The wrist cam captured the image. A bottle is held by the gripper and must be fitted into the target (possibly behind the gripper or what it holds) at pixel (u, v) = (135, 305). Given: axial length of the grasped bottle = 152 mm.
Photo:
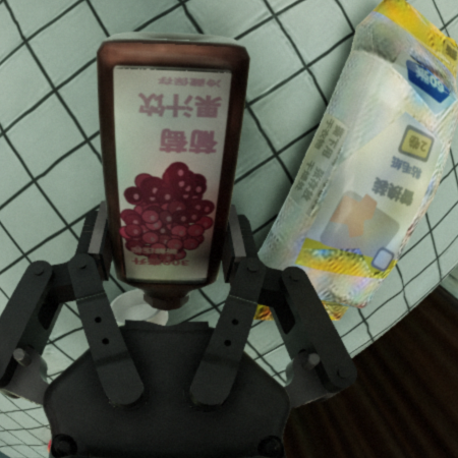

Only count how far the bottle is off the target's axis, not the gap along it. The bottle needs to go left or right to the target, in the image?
Left

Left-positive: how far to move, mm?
21.6 mm

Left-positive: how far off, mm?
-21.6 mm

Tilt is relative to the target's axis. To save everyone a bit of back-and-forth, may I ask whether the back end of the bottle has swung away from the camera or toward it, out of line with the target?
Toward

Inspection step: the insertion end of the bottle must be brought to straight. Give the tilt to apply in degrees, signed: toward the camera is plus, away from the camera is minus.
18.7°

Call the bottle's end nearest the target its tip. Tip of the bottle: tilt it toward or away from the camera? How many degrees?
Toward, 18.7°

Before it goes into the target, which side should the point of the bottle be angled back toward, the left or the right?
It should be angled back toward the right.
